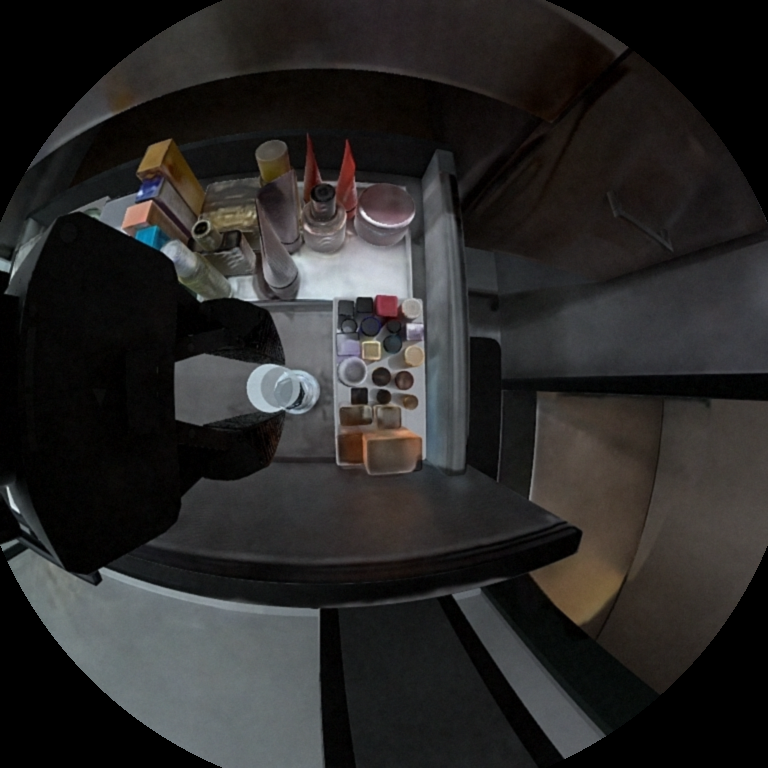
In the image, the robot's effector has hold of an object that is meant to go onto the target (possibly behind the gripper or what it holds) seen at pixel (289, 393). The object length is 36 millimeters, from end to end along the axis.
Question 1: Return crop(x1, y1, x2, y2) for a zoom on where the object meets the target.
crop(230, 350, 330, 450)
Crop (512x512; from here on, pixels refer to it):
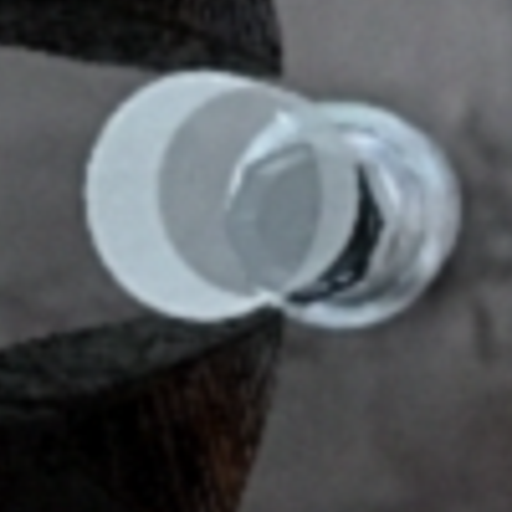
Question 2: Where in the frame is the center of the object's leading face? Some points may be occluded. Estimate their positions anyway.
(256, 191)
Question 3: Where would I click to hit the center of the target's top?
(302, 223)
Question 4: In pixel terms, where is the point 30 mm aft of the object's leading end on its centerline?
(210, 195)
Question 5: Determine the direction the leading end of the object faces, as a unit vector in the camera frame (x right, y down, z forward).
[-0.16, 0.00, 0.99]
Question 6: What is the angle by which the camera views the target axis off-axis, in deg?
9°
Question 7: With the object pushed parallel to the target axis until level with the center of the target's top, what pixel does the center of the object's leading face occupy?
(270, 190)
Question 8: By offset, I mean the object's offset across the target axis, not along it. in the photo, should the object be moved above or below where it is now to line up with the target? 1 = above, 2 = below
2
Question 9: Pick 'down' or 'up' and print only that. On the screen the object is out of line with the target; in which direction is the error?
up
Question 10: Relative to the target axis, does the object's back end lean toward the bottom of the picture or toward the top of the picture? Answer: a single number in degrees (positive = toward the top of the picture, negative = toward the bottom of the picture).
0
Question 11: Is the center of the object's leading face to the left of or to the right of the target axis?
left
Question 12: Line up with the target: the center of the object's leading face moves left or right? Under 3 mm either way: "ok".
right
